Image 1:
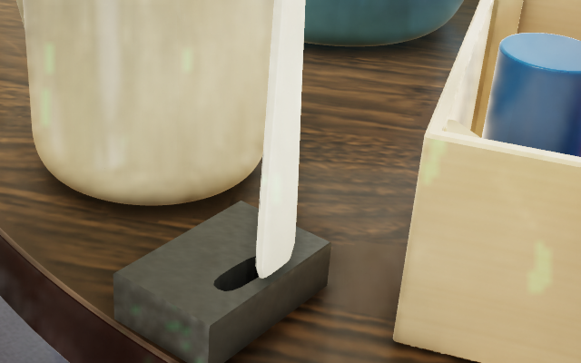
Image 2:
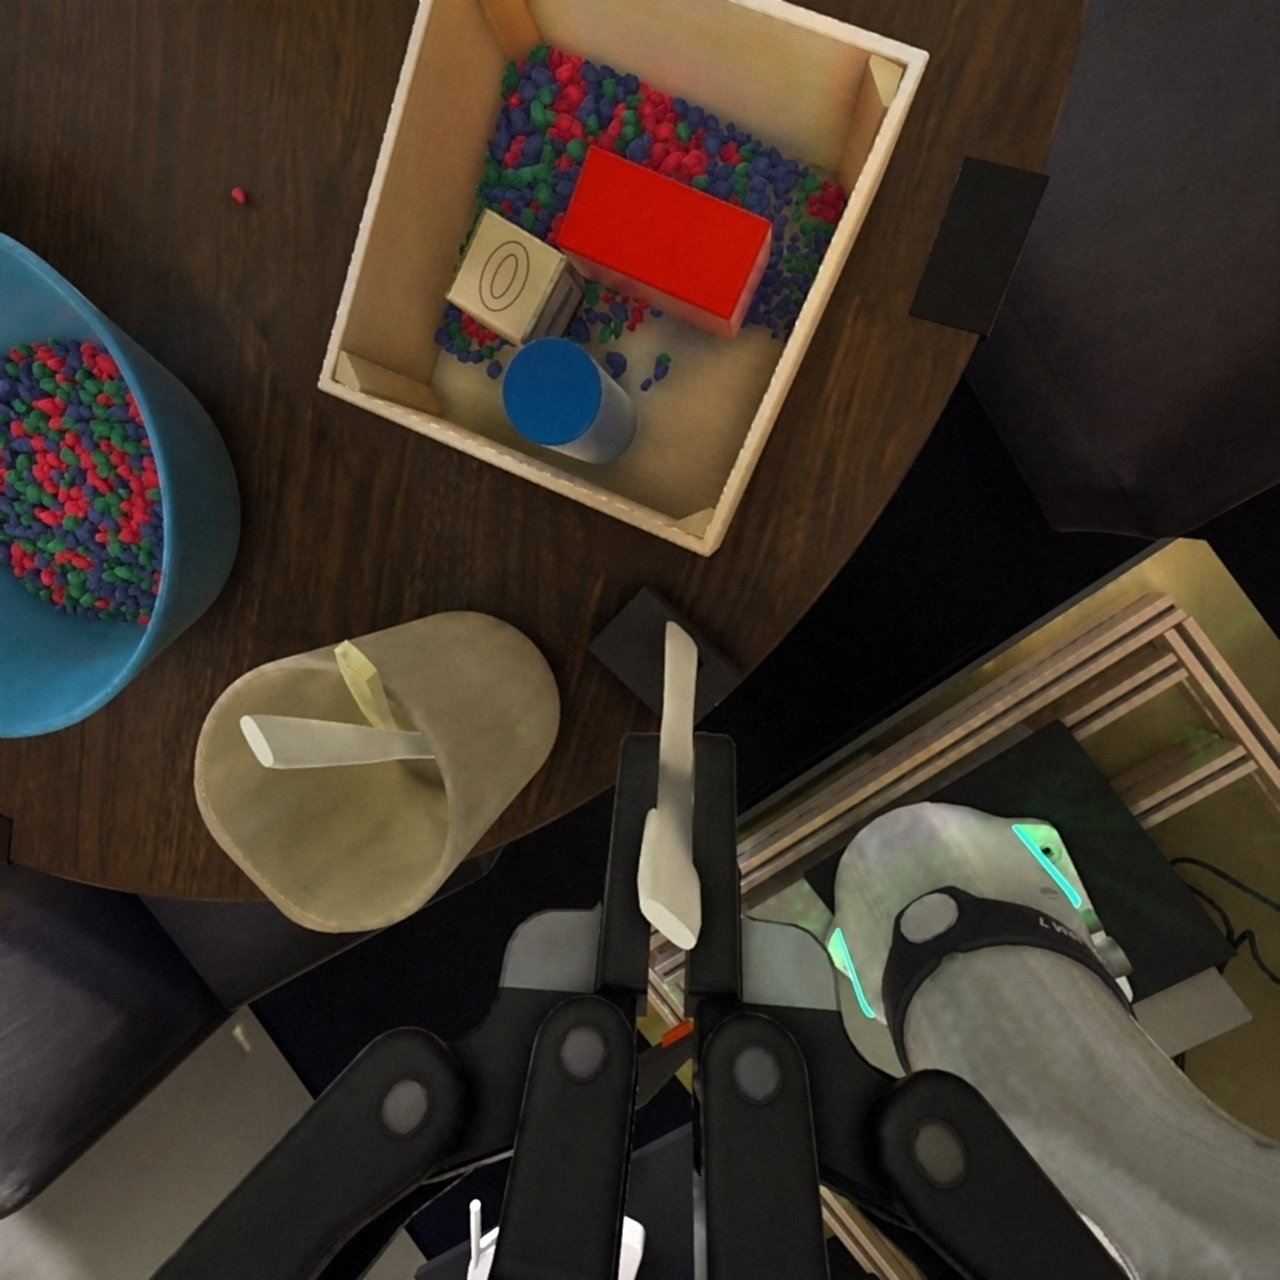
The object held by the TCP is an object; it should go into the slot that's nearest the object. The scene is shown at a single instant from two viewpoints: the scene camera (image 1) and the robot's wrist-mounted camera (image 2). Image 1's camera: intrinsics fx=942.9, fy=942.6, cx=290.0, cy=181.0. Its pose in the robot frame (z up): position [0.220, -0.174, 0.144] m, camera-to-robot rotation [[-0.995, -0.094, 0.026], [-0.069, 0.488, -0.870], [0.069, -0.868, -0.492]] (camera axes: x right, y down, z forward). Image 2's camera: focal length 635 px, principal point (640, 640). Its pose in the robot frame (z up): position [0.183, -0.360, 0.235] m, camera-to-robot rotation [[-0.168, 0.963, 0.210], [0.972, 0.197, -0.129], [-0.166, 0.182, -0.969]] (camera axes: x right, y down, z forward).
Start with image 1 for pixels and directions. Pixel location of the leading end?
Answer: (274, 266)
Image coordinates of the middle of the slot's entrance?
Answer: (244, 272)
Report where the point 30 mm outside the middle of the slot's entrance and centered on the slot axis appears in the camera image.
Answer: (249, 171)
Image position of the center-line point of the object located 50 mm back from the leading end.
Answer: (284, 99)
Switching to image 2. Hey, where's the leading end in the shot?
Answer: (682, 633)
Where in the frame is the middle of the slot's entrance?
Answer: (682, 653)
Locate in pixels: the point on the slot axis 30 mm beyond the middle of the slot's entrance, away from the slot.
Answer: (673, 672)
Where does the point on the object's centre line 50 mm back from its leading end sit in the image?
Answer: (680, 668)
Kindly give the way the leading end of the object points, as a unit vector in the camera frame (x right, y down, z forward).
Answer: [0.07, -0.21, 0.97]
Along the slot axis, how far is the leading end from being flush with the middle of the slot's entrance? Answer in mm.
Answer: 2 mm
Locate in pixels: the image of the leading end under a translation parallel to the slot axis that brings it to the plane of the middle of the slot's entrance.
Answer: (682, 633)
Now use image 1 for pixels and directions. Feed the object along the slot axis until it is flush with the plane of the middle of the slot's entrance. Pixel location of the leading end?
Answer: (274, 272)
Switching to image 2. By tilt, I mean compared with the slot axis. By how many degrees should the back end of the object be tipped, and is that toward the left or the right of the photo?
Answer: 5°, toward the left.
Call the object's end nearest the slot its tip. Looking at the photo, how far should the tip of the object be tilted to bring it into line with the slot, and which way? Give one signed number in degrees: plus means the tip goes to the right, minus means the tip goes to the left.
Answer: 5°
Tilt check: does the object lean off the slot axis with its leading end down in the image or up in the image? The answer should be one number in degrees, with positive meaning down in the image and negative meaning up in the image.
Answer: -1
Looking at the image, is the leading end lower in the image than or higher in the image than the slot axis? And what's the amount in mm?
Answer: higher, 8 mm
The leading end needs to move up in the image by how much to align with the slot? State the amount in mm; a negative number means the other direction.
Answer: -8
